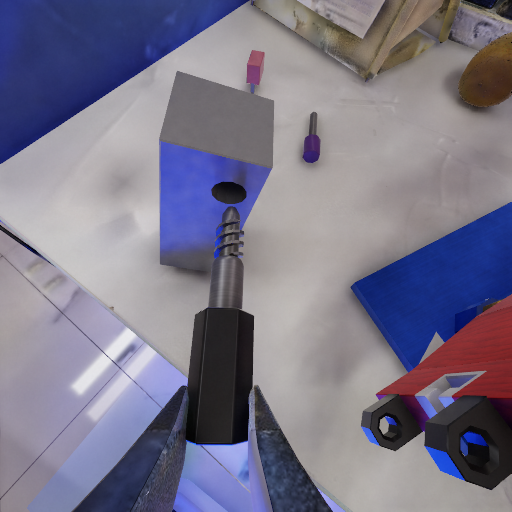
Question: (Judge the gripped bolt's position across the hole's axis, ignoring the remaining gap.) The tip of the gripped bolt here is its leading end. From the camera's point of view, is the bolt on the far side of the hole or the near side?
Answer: The far side

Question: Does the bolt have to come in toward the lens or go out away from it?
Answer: in

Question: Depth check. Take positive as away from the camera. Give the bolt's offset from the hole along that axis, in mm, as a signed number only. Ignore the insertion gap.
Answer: +6

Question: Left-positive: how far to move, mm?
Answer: 2 mm

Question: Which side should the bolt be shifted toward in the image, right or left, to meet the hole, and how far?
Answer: Left, 2 mm

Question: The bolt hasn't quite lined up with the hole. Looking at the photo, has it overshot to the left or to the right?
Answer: It has overshot to the right.
